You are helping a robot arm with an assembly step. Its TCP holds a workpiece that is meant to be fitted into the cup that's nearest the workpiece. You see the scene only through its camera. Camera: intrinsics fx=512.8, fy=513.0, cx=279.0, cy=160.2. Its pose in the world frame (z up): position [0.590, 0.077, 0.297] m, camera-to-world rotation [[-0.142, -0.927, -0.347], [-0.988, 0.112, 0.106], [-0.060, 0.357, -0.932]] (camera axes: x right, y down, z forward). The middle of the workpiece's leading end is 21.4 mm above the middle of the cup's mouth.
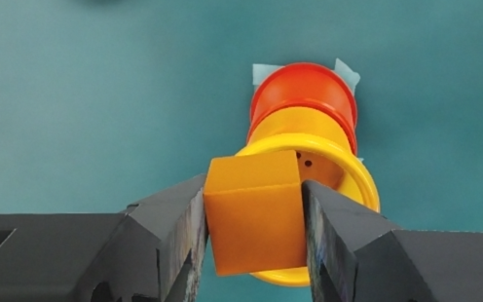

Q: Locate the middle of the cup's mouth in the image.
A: (294, 217)
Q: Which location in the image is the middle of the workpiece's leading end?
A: (258, 191)
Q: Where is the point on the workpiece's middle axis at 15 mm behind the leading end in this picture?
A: (257, 214)
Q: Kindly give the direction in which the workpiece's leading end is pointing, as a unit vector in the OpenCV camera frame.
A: [-0.02, -0.36, 0.93]
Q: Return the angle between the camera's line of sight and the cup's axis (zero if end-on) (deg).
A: 27°
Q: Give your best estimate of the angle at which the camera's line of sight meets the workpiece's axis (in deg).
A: 25°
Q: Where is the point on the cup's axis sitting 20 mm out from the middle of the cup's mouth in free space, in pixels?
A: (292, 246)
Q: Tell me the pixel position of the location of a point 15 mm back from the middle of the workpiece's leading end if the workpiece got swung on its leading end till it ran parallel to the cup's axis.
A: (253, 214)
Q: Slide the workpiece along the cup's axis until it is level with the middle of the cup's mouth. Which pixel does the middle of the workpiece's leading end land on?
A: (264, 165)
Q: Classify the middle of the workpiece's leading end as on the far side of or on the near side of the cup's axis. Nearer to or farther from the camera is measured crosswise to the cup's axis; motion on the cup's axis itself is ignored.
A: near side
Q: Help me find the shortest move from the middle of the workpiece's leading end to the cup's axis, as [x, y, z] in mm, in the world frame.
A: [-20.8, -7.4, 0.0]
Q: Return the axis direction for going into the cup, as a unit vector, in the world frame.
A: [0.00, 0.00, -1.00]
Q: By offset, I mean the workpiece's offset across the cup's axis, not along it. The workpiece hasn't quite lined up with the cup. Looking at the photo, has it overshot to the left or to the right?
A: It has overshot to the left.
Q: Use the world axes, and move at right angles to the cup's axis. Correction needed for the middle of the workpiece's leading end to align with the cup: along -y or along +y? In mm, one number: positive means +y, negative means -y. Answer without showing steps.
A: -7.4
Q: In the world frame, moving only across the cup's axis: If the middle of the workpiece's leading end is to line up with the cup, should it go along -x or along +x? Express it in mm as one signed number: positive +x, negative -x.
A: -20.8
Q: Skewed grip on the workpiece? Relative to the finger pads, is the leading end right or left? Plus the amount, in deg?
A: right, 1°
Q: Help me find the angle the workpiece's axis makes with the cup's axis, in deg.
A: 5°
